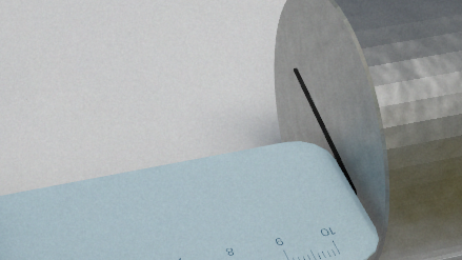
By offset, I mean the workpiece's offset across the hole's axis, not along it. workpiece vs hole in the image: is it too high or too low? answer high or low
low
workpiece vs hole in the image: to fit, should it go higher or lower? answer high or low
high
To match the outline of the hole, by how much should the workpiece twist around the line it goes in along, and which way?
Clockwise, 10°.
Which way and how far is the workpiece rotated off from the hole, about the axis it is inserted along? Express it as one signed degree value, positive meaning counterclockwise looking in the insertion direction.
+10°
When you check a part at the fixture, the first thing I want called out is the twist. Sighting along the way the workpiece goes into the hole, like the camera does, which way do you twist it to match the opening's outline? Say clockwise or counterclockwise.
clockwise
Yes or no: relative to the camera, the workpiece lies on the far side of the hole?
No
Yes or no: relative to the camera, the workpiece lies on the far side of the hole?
No
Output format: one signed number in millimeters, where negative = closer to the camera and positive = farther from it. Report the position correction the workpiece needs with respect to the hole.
13.9
